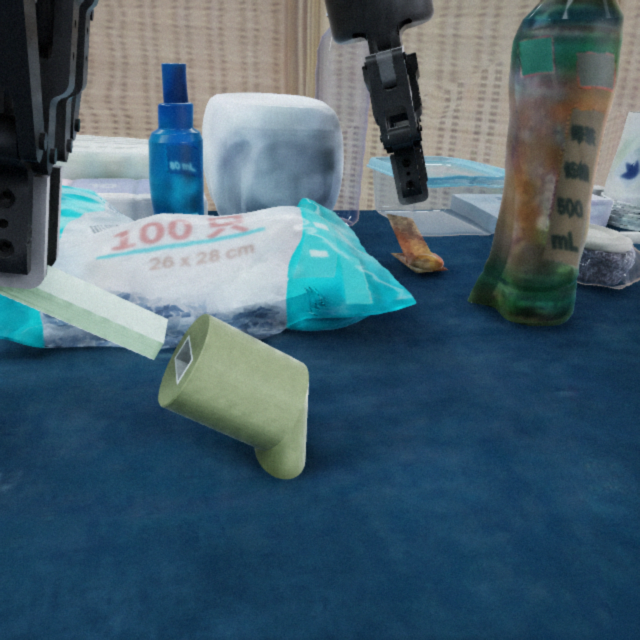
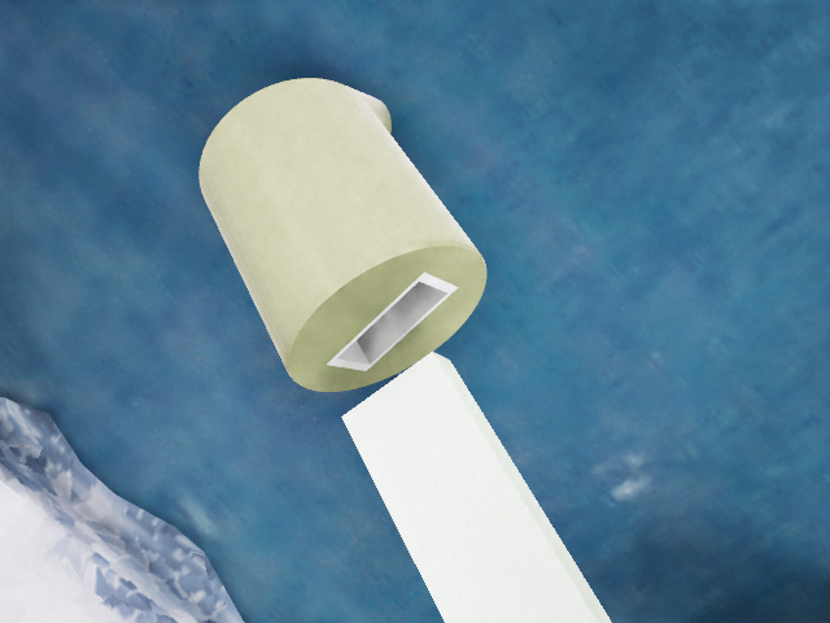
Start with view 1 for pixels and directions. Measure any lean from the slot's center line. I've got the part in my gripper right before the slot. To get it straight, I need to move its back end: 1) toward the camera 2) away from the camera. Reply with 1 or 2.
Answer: 1
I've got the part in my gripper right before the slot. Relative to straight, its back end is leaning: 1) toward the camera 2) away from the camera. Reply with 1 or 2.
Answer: 2
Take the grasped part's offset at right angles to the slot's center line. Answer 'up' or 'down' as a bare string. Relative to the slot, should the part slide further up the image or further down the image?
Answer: down
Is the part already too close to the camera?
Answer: No
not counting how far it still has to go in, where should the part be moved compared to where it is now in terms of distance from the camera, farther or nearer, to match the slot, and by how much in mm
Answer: nearer, 3.8 mm
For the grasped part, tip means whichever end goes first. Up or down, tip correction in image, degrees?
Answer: Down 2°
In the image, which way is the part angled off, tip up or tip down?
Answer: Tip up
